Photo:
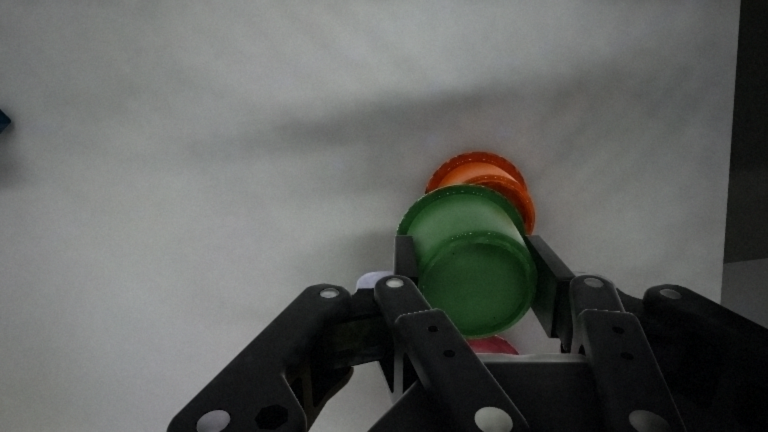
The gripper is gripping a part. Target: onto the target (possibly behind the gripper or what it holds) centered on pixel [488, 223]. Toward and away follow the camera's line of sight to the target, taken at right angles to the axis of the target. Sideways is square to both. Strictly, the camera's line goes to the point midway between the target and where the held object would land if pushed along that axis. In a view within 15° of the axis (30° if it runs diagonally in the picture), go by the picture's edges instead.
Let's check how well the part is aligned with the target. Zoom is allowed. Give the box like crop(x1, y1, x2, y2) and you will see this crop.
crop(320, 50, 600, 330)
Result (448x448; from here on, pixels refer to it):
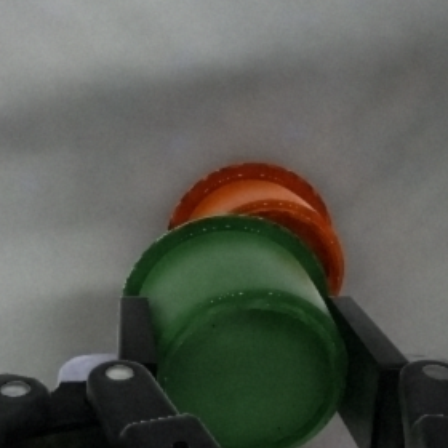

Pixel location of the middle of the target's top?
(269, 277)

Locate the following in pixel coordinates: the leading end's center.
(223, 312)

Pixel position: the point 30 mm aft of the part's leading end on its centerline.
(244, 370)

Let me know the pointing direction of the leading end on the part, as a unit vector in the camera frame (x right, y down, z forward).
[0.01, -0.37, 0.93]

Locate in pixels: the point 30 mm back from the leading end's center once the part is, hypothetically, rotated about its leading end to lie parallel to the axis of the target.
(242, 360)

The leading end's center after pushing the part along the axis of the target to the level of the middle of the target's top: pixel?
(221, 306)

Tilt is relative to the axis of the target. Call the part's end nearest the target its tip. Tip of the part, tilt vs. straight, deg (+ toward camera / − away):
4°

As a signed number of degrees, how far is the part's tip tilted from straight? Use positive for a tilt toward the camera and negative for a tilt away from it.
+4°

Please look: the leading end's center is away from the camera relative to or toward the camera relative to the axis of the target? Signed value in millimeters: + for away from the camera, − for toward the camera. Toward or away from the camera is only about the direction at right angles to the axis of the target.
1.4

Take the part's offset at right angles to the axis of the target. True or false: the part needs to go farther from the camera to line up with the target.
False
